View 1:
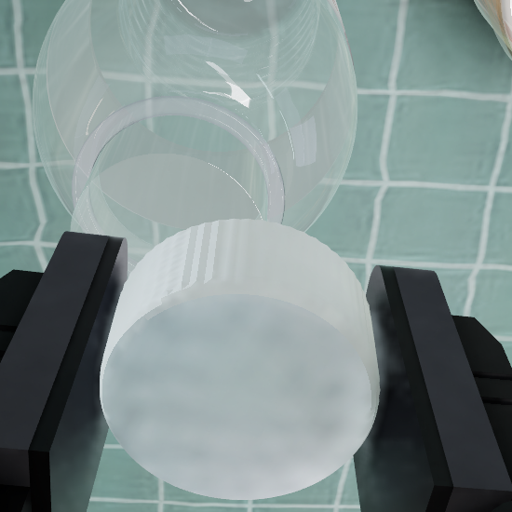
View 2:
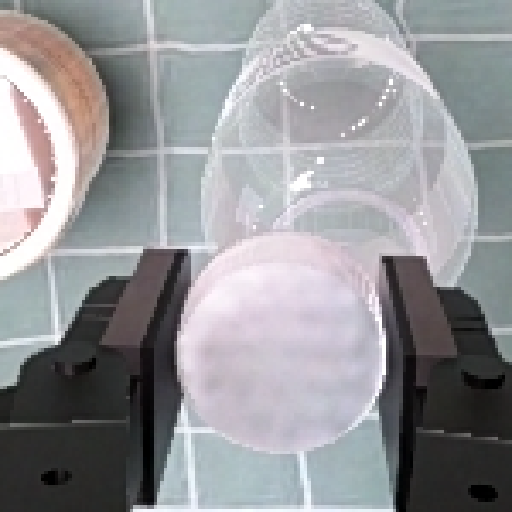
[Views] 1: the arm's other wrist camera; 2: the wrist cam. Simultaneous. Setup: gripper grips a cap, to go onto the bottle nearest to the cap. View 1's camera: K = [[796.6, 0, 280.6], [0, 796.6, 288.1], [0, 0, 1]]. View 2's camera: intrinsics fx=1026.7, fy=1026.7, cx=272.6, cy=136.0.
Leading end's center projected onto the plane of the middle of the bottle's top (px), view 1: (247, 269)
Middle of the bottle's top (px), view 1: (169, 245)
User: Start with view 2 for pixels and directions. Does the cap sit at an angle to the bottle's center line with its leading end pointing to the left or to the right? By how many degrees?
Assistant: 0.5 deg left
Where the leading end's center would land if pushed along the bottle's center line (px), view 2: (284, 284)
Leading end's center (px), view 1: (244, 330)
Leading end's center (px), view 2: (282, 321)
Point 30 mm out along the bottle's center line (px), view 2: (355, 388)
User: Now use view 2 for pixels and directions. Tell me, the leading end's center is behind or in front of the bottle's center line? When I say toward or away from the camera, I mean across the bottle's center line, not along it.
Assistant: In front
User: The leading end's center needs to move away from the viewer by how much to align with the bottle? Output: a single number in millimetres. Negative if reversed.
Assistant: 3.0
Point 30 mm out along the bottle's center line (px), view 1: (137, 390)
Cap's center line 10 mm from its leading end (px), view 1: (240, 382)
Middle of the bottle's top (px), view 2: (347, 300)
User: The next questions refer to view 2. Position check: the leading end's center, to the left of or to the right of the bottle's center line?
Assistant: Left
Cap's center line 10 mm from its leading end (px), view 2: (281, 351)
